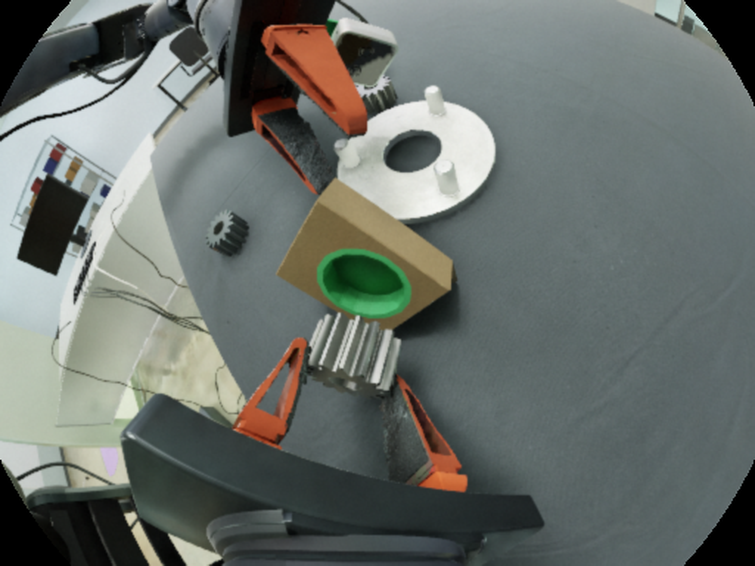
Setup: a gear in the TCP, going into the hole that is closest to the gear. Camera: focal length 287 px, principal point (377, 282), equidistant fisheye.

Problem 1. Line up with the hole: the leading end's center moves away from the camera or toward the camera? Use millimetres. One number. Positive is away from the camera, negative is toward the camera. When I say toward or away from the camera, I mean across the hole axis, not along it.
-9
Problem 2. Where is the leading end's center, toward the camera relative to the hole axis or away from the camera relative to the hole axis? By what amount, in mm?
Away, 9 mm
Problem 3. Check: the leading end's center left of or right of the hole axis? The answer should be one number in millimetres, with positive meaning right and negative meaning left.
7
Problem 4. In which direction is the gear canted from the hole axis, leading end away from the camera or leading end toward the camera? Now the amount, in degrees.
Toward, 7.8°
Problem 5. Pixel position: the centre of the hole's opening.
(362, 287)
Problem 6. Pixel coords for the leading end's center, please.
(360, 336)
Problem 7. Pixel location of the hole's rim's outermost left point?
(322, 273)
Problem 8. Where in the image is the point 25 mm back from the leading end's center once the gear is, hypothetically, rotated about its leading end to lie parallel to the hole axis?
(345, 381)
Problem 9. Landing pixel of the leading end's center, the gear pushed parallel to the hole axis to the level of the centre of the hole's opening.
(371, 301)
